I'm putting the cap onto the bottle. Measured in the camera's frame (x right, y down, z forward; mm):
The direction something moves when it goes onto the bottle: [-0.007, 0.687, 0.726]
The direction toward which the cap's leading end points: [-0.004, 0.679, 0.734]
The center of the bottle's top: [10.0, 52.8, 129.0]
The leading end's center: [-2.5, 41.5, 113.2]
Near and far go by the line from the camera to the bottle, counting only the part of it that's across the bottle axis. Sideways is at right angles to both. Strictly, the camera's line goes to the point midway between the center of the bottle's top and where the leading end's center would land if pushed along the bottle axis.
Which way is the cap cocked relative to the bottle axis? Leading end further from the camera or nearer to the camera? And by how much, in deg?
Further, 1 degree

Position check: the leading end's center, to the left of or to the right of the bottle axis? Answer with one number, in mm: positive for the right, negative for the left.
-12.3

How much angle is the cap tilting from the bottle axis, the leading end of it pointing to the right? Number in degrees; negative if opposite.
0

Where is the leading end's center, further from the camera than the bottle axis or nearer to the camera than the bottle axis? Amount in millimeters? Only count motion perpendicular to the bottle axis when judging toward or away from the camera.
Nearer, 3.8 mm
